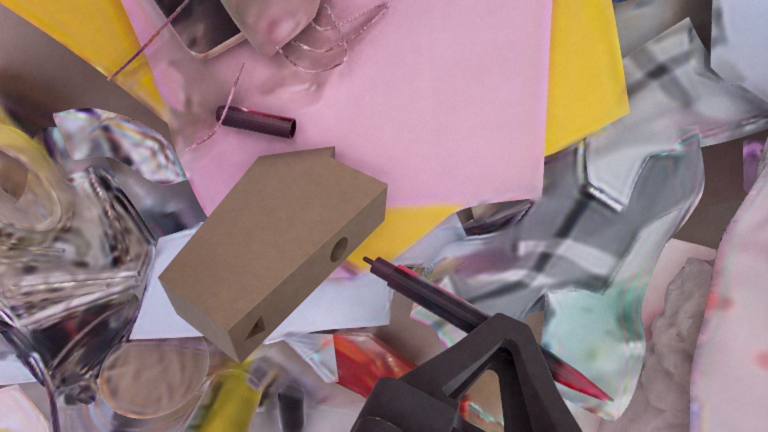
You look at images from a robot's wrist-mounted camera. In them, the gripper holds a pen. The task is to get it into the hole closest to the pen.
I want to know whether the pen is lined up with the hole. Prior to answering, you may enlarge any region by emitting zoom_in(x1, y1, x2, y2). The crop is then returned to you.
zoom_in(310, 210, 460, 360)
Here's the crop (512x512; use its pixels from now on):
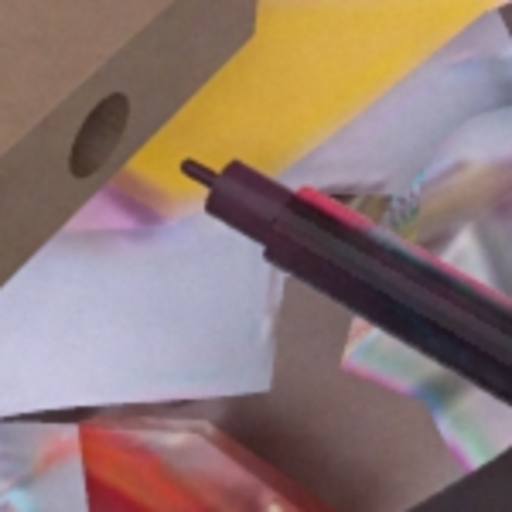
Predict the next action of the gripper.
Shift the pen 2.3 mm down in the image and 5.8 mm toward the camera. Then slide it straight in.
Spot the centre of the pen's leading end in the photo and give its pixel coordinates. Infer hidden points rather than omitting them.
(181, 162)
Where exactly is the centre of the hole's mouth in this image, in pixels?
(99, 135)
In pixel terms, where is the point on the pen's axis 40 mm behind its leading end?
(428, 304)
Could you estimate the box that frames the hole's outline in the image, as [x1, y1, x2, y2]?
[69, 92, 129, 179]
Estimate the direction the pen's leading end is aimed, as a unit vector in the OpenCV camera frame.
[-0.83, -0.43, 0.36]
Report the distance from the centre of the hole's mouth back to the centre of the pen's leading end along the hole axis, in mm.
10.5 mm
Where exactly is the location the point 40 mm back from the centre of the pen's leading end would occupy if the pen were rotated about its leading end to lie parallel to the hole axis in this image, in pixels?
(429, 301)
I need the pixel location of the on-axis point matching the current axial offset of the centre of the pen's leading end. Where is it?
(160, 169)
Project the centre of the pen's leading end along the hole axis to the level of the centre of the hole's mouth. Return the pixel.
(122, 129)
